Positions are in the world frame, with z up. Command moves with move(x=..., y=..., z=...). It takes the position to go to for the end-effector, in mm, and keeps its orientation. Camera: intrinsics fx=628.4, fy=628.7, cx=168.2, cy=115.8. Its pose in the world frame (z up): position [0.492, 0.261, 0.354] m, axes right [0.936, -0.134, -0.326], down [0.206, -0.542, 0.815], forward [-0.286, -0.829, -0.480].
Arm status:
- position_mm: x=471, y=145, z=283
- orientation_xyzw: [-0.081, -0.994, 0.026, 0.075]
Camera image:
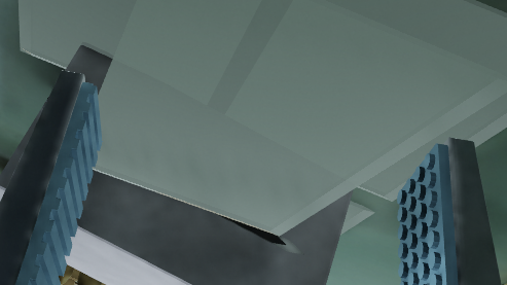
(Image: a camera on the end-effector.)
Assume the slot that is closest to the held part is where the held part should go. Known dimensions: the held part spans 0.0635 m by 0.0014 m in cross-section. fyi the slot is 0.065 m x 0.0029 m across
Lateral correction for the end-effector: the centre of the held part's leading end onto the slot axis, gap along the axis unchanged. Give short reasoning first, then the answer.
Now at x=471, y=145, z=283
Move by x=2, y=-1, z=-4
x: 471 + 2 = 473
y: 145 - 1 = 144
z: 283 - 4 = 279
Answer: move(x=473, y=144, z=279)

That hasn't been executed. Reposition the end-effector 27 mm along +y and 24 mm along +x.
move(x=495, y=172, z=283)
